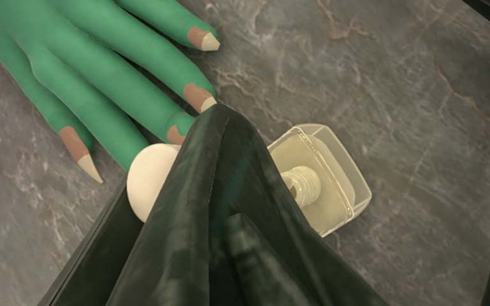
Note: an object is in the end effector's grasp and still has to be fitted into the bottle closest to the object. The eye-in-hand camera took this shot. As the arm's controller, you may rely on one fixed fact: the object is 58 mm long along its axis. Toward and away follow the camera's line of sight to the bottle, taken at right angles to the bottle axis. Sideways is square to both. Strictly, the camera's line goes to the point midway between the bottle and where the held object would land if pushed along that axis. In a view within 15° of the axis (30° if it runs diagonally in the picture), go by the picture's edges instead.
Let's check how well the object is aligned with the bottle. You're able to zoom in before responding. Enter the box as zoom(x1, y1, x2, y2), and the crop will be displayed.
zoom(250, 130, 350, 230)
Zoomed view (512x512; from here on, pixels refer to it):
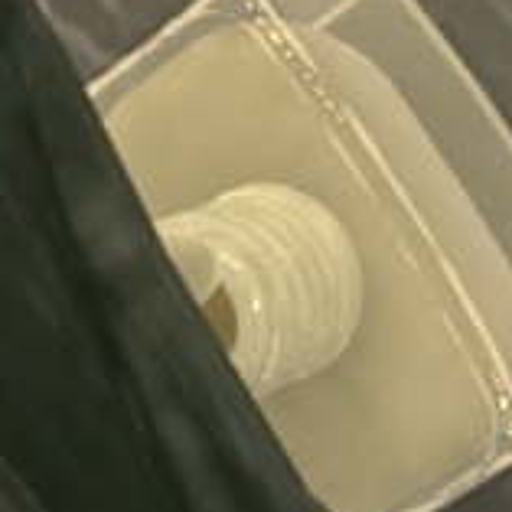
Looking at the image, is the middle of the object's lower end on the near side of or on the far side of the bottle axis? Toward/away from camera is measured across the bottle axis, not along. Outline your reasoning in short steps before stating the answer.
Leading end at [206, 272], bottle at [184, 320]
Gap along the axis ≈ 3.7 mm
Pushed straight in, it lands at [229, 264]
Its miss has a component of 62.2 px to the near side
Scale that way ≈ 15.87 px/mm
Offset = 62.2 / 15.87 = 3.9 mm
Final answer: near side
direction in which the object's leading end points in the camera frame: [0.51, 0.05, 0.86]
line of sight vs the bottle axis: 23°
